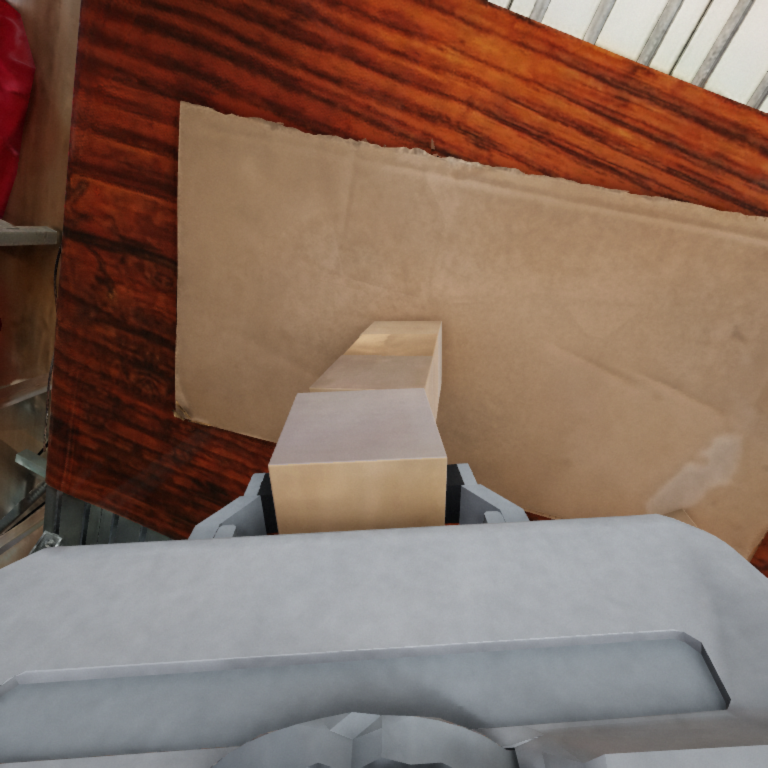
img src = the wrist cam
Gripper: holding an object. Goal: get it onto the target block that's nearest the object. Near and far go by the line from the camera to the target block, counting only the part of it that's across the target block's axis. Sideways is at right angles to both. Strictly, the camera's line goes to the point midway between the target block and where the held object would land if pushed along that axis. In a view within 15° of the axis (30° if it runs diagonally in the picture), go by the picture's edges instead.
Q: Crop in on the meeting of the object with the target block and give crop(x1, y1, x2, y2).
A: crop(240, 310, 500, 570)
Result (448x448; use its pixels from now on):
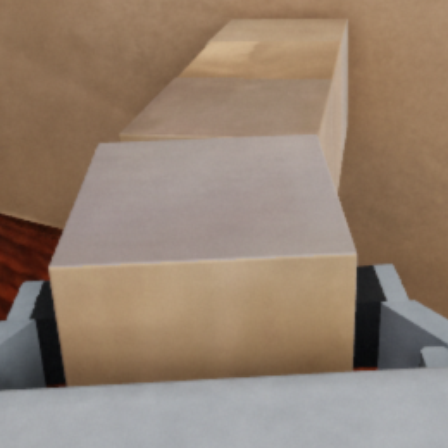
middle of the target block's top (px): (221, 232)
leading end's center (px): (212, 236)
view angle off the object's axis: 31°
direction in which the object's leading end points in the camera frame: [-0.03, -0.38, 0.93]
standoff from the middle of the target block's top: 9.2 mm
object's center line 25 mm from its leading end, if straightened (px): (190, 285)
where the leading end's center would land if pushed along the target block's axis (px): (219, 221)
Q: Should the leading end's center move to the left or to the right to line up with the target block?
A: right
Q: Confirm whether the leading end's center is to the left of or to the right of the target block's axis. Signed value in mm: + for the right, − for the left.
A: -1.7
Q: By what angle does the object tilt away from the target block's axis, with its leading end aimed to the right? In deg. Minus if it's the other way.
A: -12
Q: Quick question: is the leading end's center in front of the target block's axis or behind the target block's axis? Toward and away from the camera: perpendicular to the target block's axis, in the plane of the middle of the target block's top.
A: in front
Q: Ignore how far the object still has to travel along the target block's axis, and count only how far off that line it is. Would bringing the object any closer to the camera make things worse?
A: Yes
